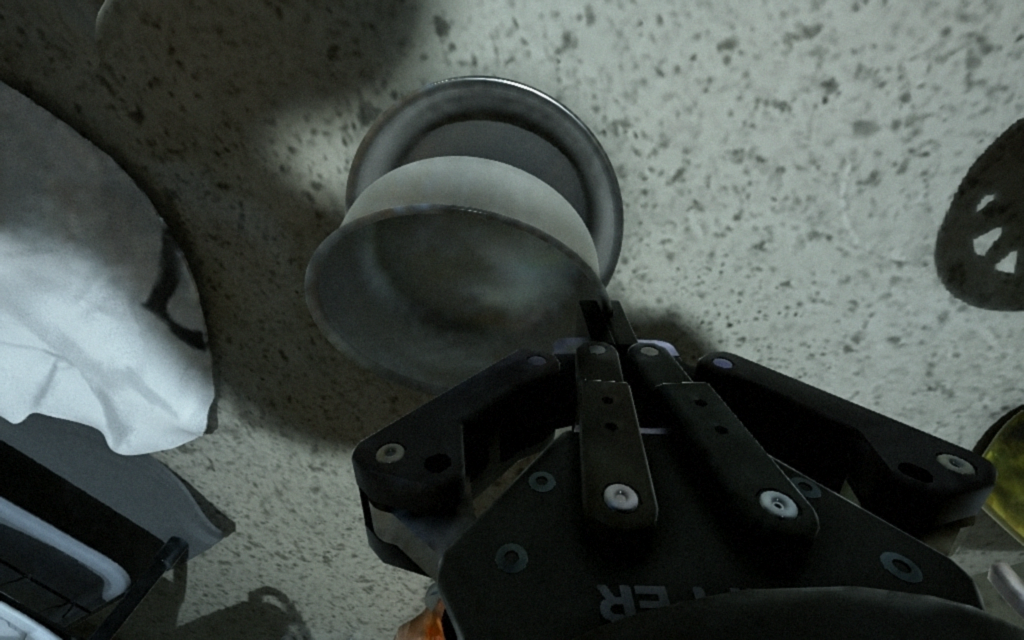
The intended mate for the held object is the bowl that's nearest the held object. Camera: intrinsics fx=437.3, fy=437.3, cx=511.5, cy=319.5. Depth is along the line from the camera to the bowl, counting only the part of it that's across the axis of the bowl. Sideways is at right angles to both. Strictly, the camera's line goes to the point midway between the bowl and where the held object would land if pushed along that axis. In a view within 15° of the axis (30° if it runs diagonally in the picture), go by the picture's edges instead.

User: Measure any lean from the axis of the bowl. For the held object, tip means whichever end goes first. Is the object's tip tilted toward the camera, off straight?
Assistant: Yes.
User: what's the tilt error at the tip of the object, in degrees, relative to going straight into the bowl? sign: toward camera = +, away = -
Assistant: +20°
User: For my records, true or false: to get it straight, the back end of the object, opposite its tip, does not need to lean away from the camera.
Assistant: True
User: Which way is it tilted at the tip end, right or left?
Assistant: left
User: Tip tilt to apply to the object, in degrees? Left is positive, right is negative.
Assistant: -10°
